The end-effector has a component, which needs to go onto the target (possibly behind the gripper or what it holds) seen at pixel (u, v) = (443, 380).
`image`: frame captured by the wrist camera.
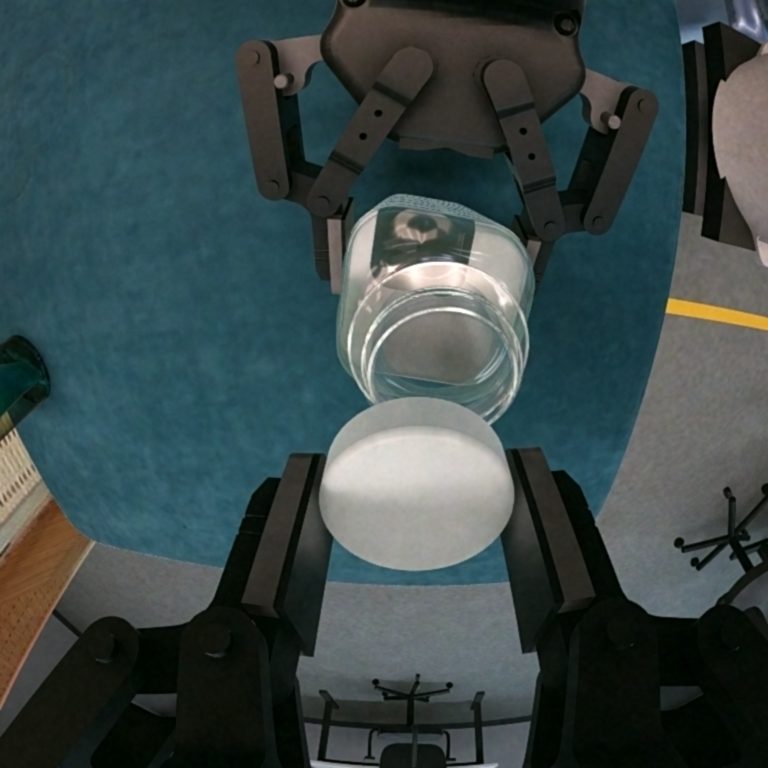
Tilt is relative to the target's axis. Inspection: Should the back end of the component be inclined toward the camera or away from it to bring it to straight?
The back end should be inclined 3.7° away from the camera.

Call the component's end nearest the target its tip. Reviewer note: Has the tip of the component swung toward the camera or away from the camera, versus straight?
The tip has swung 3.7° away from the camera.

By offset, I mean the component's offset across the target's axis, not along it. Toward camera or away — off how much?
18.2 mm away from the camera.

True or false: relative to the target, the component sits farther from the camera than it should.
True

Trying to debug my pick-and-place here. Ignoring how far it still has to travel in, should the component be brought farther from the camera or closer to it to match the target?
Closer

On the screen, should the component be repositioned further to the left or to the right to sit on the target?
It should be repositioned further to the right.
